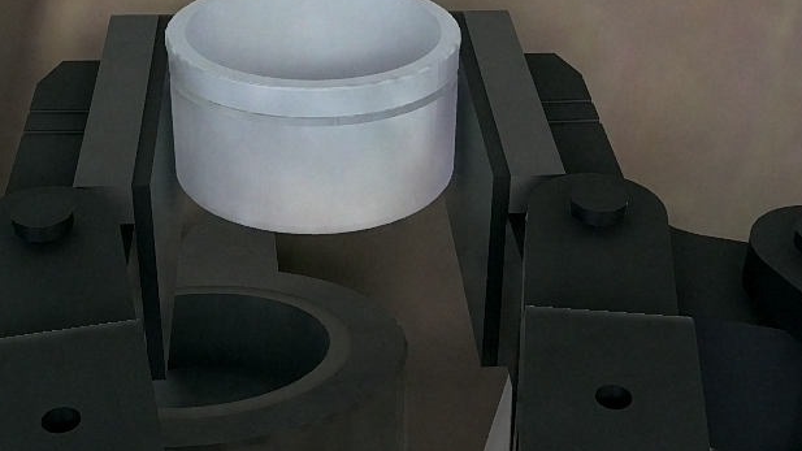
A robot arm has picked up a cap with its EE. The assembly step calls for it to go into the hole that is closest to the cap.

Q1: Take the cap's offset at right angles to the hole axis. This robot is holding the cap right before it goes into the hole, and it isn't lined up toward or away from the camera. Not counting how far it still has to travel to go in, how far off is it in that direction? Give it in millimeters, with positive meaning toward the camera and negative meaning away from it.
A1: +3.4 mm
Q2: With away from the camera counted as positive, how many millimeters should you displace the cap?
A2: 3.4 mm
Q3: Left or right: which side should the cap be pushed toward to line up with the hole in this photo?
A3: left
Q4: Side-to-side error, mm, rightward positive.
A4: 14.4 mm
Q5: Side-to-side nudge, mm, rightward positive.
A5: -14.4 mm
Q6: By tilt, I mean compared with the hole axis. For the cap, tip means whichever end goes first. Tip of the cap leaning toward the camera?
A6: No
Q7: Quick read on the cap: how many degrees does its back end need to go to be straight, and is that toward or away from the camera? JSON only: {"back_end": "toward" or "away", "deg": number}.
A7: {"back_end": "away", "deg": 10}
